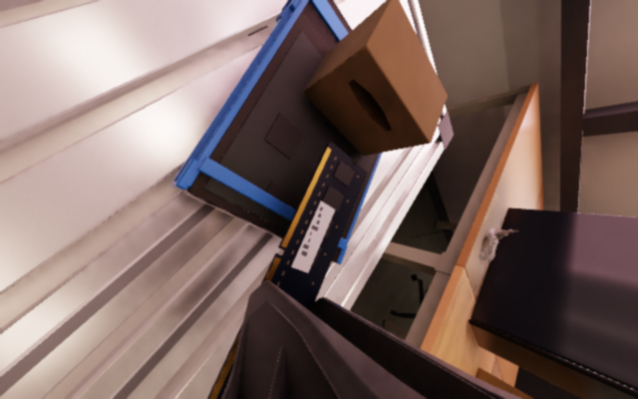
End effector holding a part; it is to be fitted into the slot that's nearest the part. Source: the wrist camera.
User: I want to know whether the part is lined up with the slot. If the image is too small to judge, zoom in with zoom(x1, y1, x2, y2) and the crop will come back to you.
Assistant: zoom(200, 40, 490, 330)
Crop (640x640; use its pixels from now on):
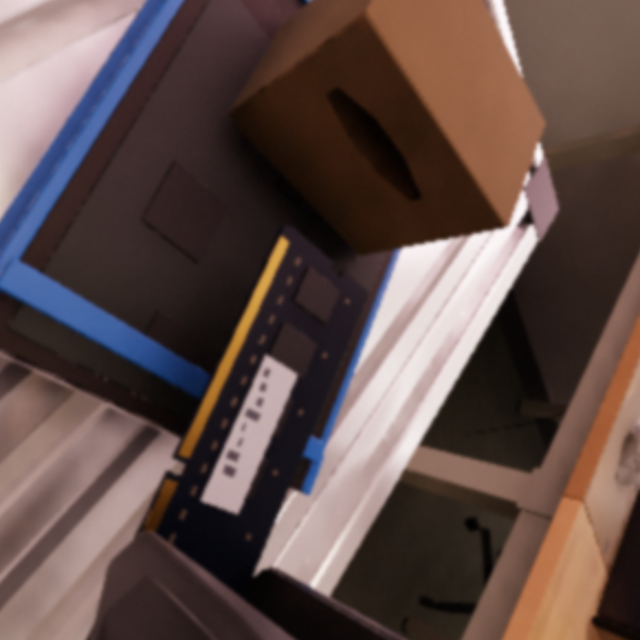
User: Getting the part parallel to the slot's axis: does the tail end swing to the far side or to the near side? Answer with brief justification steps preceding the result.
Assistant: If it were straight, the part would be seen about 60° from end-on
It's seen about 65° from end-on
Its tail end leans 65 - 60 = 5° to the far side, so its leading end points to the near side
=> Near side
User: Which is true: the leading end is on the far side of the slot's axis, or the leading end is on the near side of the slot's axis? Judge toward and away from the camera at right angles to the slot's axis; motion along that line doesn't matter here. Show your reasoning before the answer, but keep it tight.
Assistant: Leading end at [328, 259], slot at [378, 149]
Gap along the axis ≈ 27.6 mm
Pushed straight in, it lands at [371, 172]
Its miss has a component of 23.6 px to the far side
Scale that way ≈ 3.0 px/mm
Offset = 23.6 / 3.0 = 7.9 mm
=> Far side
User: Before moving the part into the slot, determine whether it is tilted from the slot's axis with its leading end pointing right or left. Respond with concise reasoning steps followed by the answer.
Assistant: Leading end at [328, 259]
50 mm back along its center line: [241, 458]
If it were straight, that would be at [235, 455]
The difference has a component of 7.4 px right
At about 4.78 px/mm, that's 7.4 / 4.78 = 1.5 mm
Its tail end leans asin(1.5 / 50) = 2° that way, so its leading end points left
=> Left
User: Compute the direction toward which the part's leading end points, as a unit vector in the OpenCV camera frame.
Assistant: [0.40, -0.89, 0.21]
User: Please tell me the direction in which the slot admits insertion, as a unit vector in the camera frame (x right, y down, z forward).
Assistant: [0.43, -0.86, 0.28]
